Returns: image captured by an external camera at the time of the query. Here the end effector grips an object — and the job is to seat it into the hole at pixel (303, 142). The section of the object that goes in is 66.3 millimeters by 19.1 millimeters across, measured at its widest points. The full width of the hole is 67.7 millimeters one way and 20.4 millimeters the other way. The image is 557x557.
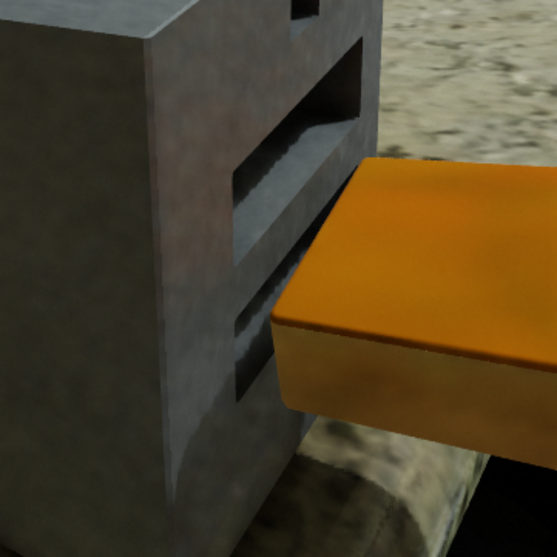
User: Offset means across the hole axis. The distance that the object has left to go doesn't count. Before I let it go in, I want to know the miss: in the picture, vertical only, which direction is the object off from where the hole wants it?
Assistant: Down
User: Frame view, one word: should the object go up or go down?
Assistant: up
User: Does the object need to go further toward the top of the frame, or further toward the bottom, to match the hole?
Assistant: Further toward the top
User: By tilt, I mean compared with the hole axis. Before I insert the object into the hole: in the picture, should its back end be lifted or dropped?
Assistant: Dropped
